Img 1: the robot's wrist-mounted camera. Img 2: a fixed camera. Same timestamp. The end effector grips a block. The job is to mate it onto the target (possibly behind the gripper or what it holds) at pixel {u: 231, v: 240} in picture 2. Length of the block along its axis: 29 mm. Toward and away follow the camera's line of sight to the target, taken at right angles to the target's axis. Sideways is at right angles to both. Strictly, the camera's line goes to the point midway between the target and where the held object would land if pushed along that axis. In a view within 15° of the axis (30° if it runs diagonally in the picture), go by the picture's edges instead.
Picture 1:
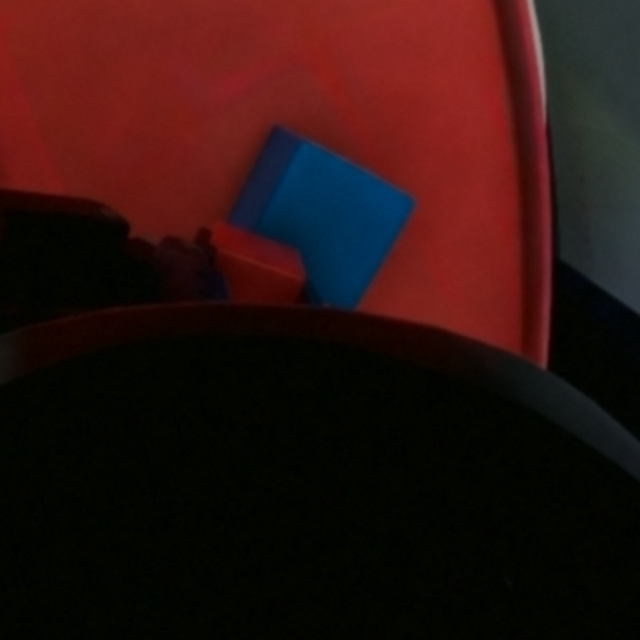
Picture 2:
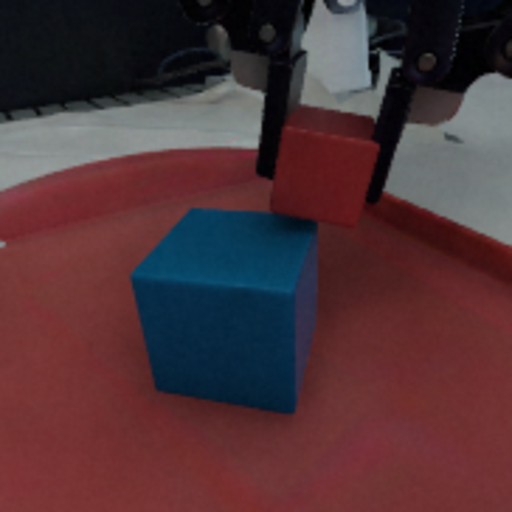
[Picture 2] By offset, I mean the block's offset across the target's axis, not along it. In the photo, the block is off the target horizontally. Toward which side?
The right side
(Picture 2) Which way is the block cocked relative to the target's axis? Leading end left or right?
Left
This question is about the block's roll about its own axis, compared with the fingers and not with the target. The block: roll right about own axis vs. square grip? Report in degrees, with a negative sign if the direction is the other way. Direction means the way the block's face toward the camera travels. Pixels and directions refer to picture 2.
+8
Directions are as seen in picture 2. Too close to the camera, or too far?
Too far.
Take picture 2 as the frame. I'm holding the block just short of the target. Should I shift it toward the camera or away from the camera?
I should shift it toward the camera.
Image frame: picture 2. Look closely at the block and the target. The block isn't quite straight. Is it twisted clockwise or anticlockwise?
anticlockwise
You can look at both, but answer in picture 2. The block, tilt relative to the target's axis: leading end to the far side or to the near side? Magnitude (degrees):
Far side, 4°
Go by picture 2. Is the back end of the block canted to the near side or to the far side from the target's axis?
Near side
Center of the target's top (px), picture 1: (330, 234)
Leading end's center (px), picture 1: (244, 273)
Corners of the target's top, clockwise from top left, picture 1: (303, 140), (418, 202), (352, 315), (236, 270)
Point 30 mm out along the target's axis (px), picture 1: (360, 268)
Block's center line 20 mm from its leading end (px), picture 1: (242, 294)
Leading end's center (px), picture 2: (313, 202)
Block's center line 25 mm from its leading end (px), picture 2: (329, 133)
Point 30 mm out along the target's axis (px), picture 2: (223, 150)
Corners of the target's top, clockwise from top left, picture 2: (190, 206), (318, 213), (292, 290), (127, 273)
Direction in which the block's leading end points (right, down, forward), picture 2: [-0.12, 0.83, 0.55]
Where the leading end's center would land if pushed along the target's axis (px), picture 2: (313, 214)
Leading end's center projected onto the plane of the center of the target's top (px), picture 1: (242, 268)
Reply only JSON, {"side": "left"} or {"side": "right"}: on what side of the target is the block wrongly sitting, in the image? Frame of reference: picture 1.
{"side": "left"}
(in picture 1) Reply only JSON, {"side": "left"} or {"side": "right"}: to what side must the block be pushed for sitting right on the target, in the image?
{"side": "right"}
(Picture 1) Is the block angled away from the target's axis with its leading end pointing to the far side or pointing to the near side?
Far side
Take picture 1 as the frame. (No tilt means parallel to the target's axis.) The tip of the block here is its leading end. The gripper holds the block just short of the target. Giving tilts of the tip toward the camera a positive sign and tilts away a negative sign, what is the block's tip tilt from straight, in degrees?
-10°
